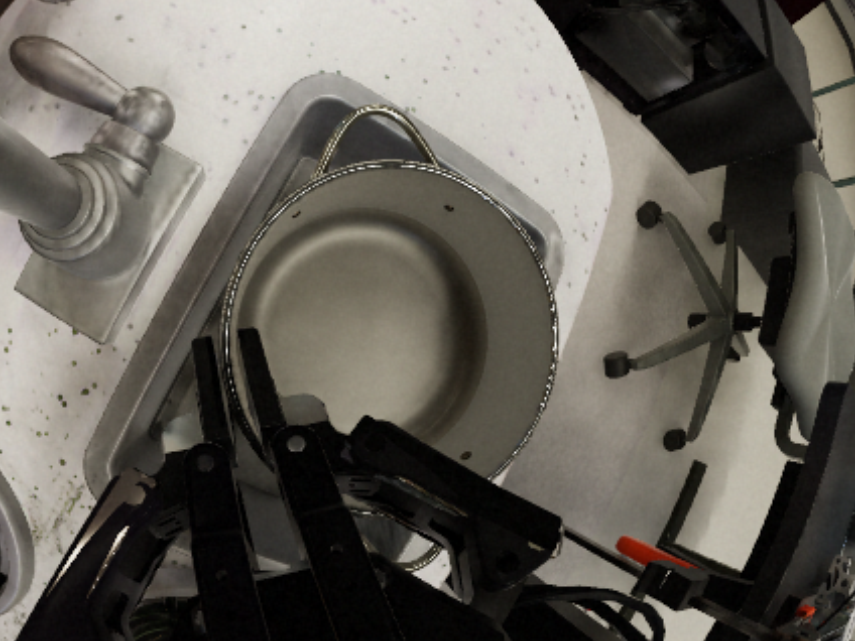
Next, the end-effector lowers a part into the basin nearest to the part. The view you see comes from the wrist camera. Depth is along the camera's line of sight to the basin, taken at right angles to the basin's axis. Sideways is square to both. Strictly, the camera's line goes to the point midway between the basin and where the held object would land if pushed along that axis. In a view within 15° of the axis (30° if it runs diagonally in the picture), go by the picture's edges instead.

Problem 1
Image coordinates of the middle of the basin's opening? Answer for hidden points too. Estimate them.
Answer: x=353, y=360
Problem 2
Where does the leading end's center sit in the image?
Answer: x=361, y=338
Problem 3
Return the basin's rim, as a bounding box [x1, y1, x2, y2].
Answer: [100, 85, 554, 591]
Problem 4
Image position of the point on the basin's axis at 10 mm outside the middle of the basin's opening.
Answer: x=359, y=363
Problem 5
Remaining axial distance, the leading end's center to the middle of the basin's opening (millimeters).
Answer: Hard to tell from this far: roughly 0 to 15 mm. A closer look would help.
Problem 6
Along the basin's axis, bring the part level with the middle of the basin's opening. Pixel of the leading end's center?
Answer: x=357, y=336
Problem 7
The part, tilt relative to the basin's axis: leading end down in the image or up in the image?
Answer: down
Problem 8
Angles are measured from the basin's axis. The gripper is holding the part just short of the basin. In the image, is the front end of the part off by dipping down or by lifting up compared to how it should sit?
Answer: down
